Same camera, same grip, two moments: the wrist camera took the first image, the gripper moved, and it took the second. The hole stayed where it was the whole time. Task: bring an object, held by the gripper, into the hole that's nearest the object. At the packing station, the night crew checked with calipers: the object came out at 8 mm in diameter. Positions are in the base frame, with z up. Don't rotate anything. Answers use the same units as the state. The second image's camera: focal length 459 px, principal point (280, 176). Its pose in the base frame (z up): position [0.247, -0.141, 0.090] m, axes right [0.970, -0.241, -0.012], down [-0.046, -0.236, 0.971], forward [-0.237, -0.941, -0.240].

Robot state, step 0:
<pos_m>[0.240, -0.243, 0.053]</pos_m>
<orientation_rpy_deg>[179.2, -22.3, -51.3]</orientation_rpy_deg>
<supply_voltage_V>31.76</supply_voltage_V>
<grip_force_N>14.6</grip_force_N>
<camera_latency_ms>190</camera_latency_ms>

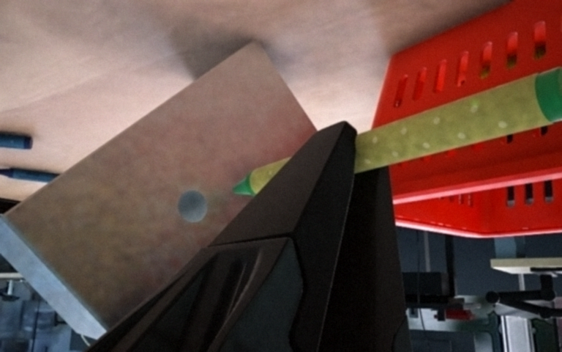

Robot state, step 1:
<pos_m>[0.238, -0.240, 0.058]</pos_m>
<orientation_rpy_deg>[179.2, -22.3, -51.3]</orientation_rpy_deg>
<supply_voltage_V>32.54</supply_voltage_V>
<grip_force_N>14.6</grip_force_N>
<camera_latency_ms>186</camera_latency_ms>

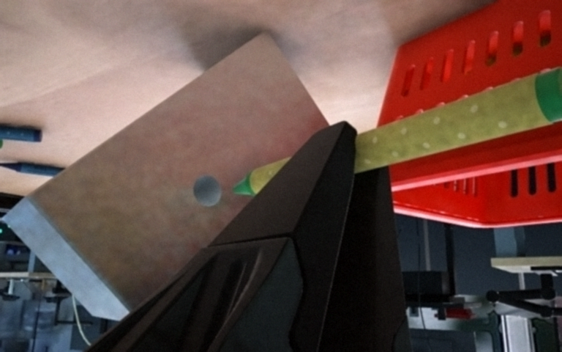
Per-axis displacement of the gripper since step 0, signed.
[-0.002, 0.003, 0.005]
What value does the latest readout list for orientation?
[179.2, -22.3, -51.3]
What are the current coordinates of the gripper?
[0.238, -0.240, 0.058]
